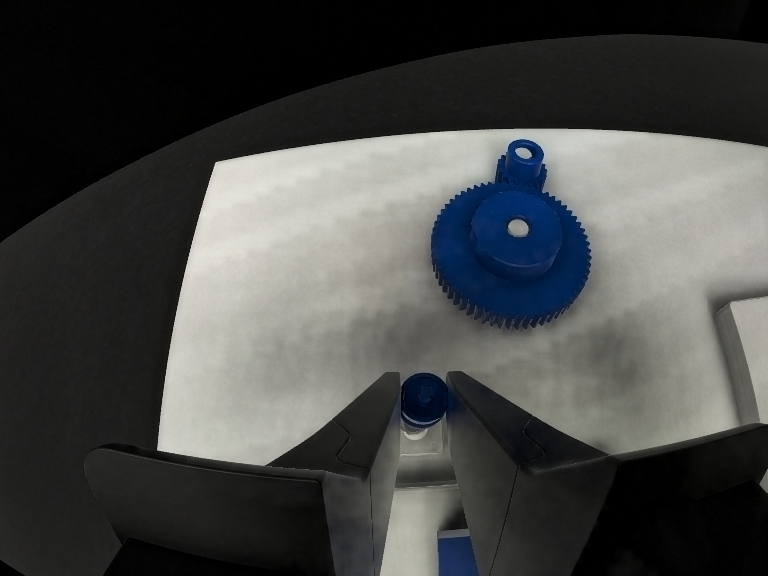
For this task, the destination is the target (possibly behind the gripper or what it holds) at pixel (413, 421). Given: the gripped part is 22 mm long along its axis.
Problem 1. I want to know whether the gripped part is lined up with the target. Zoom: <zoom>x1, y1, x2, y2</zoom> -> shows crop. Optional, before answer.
<zoom>380, 370, 480, 470</zoom>
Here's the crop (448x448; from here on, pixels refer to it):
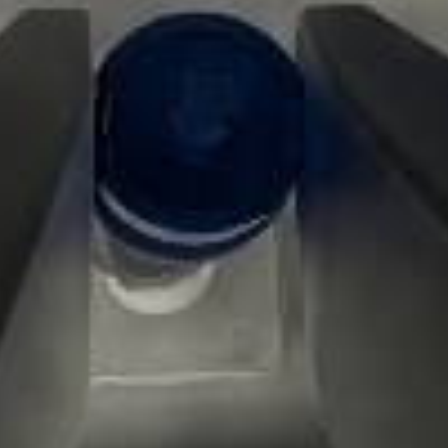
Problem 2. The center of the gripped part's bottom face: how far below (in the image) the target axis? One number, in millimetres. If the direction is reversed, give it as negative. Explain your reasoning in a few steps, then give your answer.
Leading end at [183, 158], target at [149, 231]
Gap along the axis ≈ 2.8 mm
Pushed straight on, it lands at [184, 165]
Its miss has a component of 63.8 px up in the image
Scale that way ≈ 14.77 px/mm
Offset = 63.8 / 14.77 = 4.3 mm
Final answer: -4.3
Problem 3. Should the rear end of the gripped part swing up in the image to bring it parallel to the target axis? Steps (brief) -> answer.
Leading end at [183, 158]
20 mm back along its center line: [206, 104]
If it were straight, that would be at [176, 91]
The difference has a component of 13.4 px down in the image
At about 17.93 px/mm, that's 13.4 / 17.93 = 0.7 mm
Its rear end leans asin(0.7 / 20) = 2° that way, so its leading end points up in the image
Final answer: yes
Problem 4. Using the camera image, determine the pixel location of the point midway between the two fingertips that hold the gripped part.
[175, 90]
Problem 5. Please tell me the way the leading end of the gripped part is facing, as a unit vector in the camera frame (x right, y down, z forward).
[0.03, 0.43, 0.90]
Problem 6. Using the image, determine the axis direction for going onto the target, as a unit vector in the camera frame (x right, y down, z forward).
[0.11, 0.46, 0.88]
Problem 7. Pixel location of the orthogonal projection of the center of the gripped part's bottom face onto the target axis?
[147, 224]
